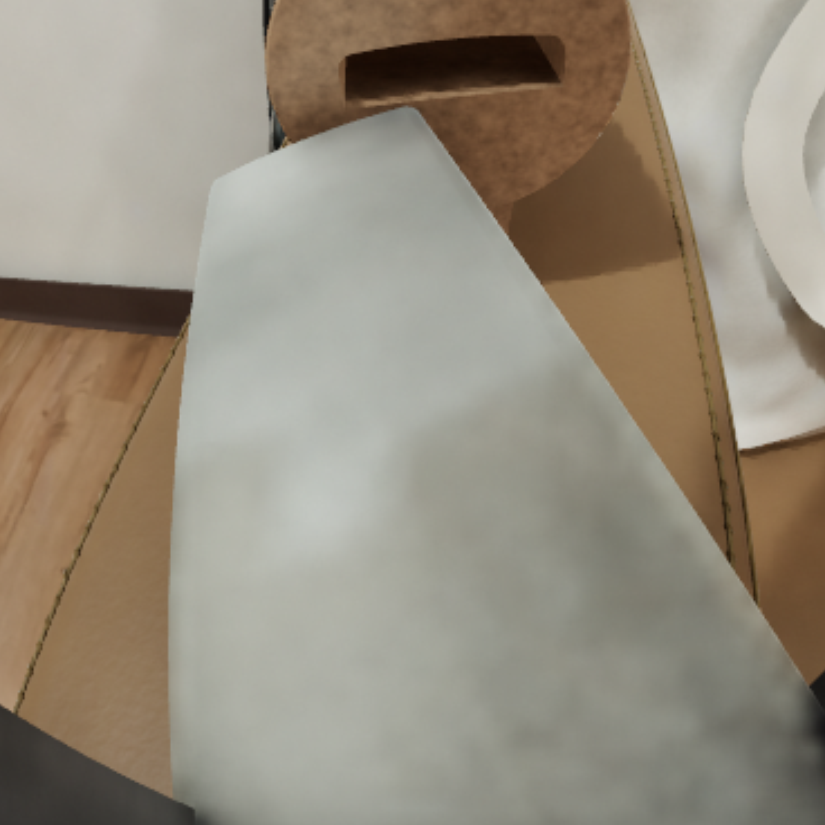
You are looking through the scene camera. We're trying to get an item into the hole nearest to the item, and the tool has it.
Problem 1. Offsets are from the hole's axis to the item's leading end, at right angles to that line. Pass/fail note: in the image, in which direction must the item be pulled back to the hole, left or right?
Right
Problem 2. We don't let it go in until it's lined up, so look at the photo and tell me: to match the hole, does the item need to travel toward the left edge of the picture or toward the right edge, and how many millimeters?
Toward the right edge, 18.3 mm
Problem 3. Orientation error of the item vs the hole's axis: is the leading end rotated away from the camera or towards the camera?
away
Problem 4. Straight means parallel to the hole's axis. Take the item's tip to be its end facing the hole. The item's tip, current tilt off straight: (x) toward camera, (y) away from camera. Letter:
y
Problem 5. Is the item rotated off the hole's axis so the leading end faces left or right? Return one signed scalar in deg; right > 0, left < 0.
-7.7
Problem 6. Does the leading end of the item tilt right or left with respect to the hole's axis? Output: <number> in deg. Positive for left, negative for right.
7.7
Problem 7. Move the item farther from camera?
No
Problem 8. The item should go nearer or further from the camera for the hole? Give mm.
Nearer, 8.7 mm.
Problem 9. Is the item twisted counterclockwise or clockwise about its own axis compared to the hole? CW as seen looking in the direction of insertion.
counterclockwise
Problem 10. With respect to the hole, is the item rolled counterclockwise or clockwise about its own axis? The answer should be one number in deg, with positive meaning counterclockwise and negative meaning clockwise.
10.5
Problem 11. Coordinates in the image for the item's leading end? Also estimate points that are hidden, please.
[317, 162]
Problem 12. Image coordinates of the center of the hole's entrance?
[453, 68]
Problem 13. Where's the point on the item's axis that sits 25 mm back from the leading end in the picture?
[336, 254]
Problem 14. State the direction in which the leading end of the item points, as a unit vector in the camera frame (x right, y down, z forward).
[-0.27, -0.49, 0.83]
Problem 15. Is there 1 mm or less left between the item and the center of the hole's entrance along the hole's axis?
no
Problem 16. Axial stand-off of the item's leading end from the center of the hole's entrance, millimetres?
5.9 mm
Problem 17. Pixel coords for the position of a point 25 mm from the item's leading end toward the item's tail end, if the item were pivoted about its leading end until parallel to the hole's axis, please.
[309, 297]
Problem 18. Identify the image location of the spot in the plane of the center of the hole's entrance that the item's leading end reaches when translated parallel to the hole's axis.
[319, 139]
